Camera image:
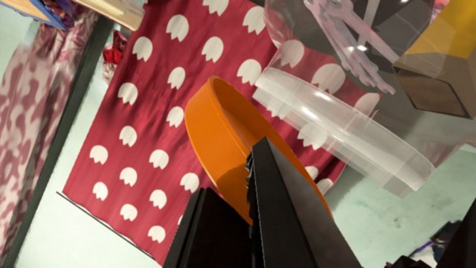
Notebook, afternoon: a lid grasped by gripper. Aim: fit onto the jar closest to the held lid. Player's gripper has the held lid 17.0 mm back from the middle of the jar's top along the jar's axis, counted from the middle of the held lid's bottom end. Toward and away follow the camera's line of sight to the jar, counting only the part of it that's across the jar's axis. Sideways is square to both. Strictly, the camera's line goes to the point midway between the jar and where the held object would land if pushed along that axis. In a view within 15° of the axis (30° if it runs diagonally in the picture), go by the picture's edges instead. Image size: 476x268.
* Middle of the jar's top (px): (316, 138)
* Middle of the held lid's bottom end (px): (273, 143)
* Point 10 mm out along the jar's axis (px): (306, 150)
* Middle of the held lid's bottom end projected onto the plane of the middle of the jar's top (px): (289, 121)
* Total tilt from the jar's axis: 15.6°
